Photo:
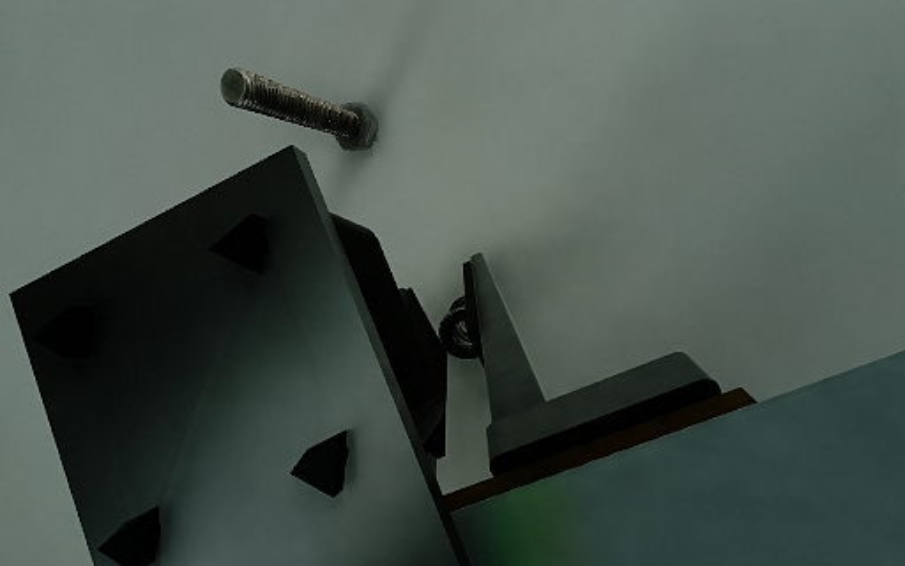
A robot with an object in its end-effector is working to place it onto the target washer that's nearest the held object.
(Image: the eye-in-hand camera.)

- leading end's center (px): [466, 331]
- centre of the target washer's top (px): [472, 321]
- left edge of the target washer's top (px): [446, 319]
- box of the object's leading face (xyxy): [438, 305, 494, 356]
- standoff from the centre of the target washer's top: 5 mm
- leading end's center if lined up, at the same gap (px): [468, 325]
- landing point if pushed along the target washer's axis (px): [471, 328]

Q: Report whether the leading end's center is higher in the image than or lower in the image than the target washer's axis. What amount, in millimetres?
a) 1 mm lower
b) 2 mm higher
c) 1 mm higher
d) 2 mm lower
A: d

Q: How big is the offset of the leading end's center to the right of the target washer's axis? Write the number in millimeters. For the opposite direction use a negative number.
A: 0
